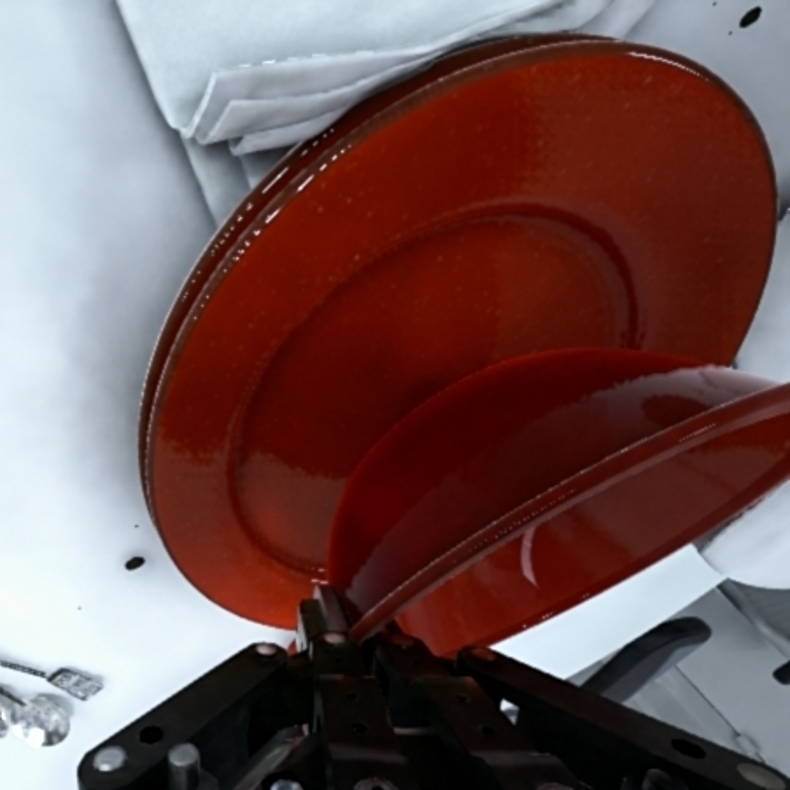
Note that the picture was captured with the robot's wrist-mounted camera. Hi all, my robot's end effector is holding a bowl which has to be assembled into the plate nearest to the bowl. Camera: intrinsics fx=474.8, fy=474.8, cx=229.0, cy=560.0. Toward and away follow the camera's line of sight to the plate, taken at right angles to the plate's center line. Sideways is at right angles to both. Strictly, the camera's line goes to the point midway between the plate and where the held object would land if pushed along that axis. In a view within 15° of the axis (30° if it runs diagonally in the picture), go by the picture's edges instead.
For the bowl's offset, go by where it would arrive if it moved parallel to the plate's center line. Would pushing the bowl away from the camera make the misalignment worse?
No
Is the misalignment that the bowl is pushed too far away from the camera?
No
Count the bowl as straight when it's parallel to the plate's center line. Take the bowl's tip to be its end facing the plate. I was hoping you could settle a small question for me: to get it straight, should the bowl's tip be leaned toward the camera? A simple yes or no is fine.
No
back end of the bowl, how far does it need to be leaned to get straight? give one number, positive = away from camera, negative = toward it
-14°
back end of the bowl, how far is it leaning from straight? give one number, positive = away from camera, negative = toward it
+14°
